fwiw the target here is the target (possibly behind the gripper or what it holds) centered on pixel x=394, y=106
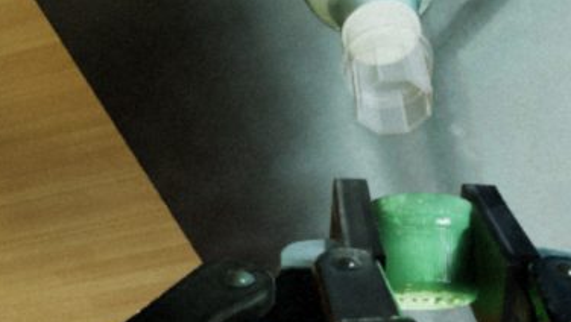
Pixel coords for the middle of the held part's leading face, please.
(415, 209)
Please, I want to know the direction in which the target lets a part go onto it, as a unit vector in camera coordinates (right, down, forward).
[-0.03, -0.64, 0.77]
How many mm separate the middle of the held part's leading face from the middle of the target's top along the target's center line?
34.3 mm
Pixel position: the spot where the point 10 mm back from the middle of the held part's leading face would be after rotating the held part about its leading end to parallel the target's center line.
(422, 246)
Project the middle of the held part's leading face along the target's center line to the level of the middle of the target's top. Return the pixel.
(396, 106)
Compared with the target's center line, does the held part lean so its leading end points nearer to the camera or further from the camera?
nearer
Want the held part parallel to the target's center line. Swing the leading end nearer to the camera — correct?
no
